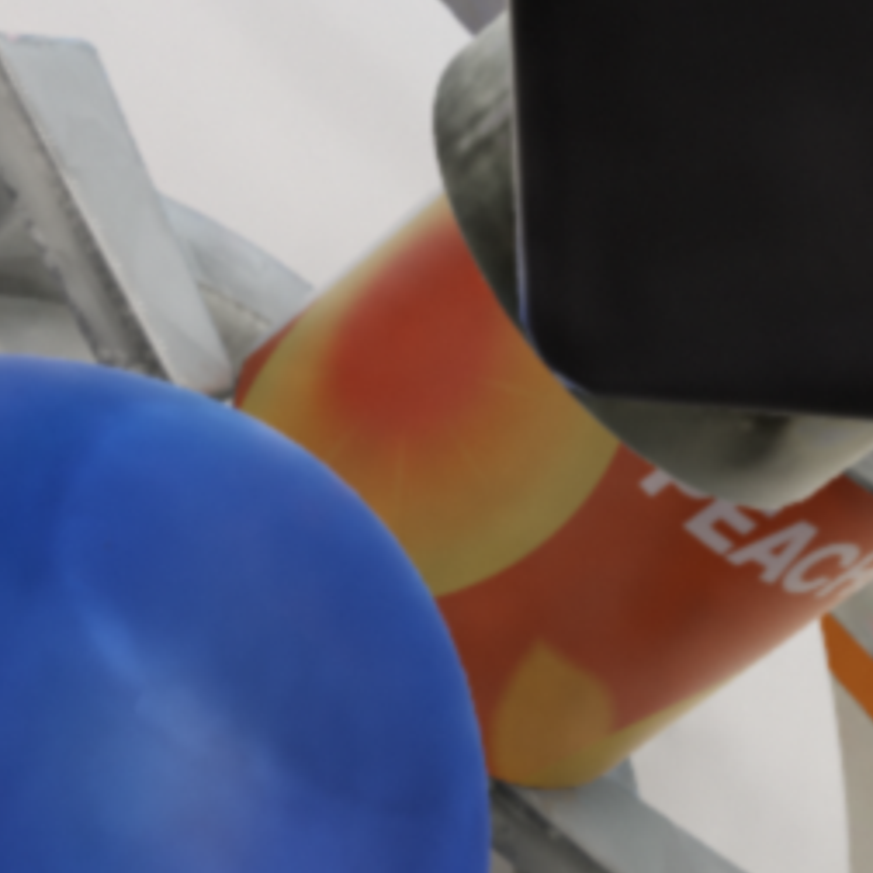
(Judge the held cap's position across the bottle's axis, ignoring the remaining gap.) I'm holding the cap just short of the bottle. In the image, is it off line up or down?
up

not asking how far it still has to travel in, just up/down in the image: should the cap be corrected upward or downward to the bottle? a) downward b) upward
a
